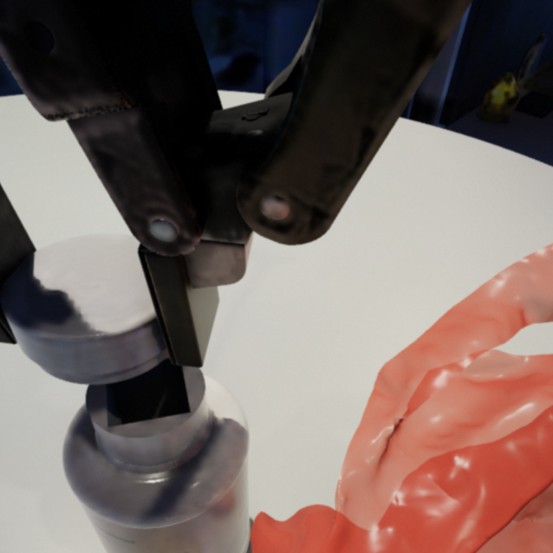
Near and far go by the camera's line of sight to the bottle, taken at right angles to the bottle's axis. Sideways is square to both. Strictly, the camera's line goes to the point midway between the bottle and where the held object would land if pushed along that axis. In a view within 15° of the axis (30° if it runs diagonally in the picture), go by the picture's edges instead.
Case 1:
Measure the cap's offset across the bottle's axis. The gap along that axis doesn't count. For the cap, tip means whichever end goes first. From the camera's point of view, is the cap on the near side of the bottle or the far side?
The far side.

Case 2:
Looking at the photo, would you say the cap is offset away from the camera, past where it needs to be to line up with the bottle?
Yes

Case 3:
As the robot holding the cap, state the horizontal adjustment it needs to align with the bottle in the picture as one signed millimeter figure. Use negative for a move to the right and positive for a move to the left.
-5.5 mm

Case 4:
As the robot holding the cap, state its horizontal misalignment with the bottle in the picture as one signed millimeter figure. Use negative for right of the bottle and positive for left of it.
+5.5 mm
